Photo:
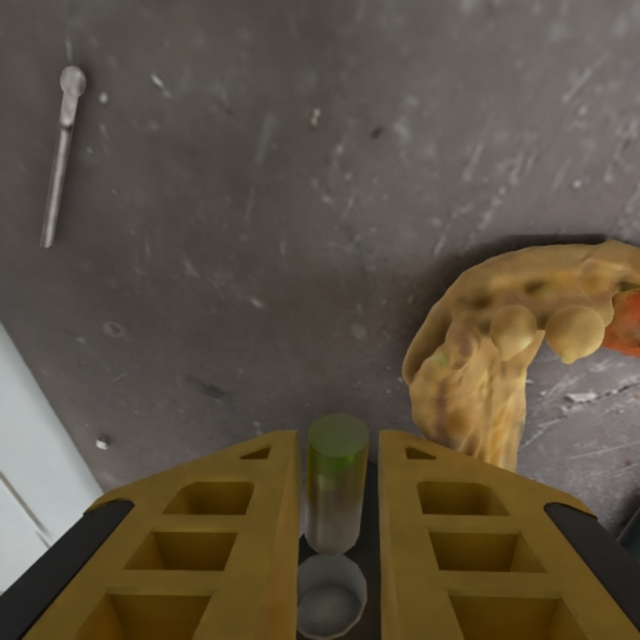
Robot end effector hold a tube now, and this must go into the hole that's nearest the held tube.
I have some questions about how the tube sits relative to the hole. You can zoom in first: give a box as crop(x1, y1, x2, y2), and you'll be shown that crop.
crop(170, 280, 530, 640)
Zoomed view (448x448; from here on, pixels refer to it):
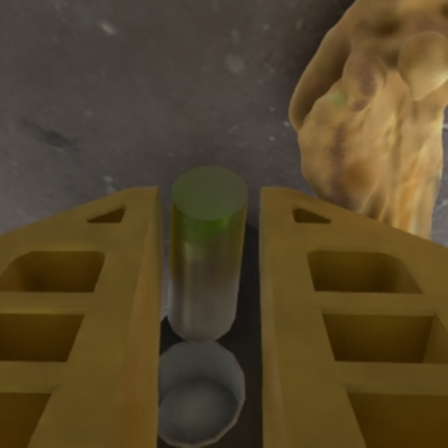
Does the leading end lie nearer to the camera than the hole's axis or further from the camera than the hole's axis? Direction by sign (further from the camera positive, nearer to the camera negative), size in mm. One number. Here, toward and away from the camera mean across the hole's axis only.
7.2
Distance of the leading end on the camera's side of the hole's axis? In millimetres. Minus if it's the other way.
-7.2
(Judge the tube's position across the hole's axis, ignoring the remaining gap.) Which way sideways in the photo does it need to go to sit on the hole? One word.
left
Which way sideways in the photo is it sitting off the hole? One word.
right
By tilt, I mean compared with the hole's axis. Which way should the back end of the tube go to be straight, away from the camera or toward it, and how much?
Toward the camera, 6 degrees.
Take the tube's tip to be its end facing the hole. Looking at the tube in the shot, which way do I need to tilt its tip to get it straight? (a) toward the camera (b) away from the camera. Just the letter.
b
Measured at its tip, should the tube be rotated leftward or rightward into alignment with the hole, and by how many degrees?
Rightward, 6°
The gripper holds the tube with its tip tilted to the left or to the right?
The tip is tilted to the left.
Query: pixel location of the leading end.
(201, 311)
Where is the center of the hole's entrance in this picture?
(193, 390)
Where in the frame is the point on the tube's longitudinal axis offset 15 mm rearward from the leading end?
(205, 247)
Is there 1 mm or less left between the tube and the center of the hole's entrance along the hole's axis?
No
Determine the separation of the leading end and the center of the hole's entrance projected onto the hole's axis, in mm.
11.1 mm
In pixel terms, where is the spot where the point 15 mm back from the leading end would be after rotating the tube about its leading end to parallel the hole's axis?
(196, 256)
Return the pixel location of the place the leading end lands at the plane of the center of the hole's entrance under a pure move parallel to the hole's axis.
(204, 346)
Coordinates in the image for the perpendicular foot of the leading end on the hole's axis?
(189, 355)
